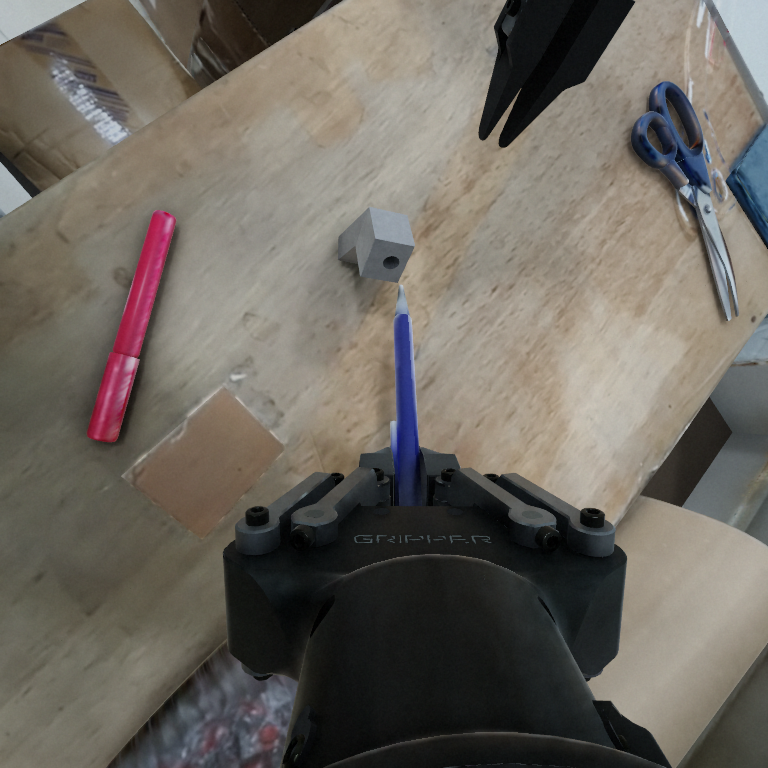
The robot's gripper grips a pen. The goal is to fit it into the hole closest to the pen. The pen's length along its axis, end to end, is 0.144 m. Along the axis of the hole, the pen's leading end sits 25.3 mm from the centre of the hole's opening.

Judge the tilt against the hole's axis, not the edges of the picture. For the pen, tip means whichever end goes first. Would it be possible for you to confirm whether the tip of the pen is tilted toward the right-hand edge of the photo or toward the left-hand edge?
It is tilted toward the right-hand edge.
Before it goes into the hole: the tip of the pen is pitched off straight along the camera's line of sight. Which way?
Toward the lens
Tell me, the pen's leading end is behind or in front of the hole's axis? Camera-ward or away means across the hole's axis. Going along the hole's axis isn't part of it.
In front
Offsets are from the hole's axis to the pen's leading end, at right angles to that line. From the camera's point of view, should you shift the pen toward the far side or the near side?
The far side
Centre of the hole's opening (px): [391, 262]
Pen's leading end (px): [401, 285]
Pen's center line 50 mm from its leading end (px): [404, 360]
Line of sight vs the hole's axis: 41°
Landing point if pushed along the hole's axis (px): [394, 255]
